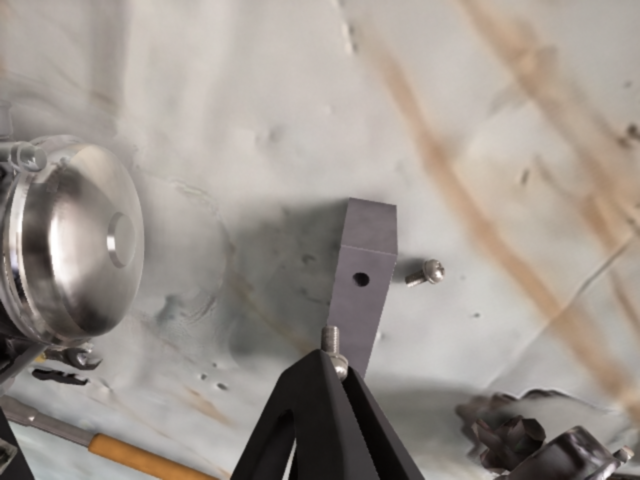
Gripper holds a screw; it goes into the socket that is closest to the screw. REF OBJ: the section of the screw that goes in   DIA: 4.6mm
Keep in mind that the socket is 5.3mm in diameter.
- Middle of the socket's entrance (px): [360, 279]
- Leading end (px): [330, 330]
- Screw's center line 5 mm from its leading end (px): [329, 345]
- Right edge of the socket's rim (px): [369, 280]
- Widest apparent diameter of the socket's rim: 18 px
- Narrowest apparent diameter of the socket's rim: 14 px
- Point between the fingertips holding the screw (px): [319, 369]
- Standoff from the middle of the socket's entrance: 20.5 mm
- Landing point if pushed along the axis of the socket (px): [338, 282]
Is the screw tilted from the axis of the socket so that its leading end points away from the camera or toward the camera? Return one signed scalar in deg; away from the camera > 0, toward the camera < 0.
-7
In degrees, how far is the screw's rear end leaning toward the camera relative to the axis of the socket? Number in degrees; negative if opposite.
-7
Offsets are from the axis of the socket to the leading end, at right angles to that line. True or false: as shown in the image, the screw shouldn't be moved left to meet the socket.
True
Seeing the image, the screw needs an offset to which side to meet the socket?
The right
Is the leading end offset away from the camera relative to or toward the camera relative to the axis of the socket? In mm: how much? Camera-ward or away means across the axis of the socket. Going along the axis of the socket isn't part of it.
Away, 2.2 mm
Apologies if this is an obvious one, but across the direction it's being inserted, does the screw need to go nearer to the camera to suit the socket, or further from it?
nearer
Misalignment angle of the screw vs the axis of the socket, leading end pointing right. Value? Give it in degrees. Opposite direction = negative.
-6
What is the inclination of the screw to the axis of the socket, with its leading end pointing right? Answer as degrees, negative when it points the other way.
-6
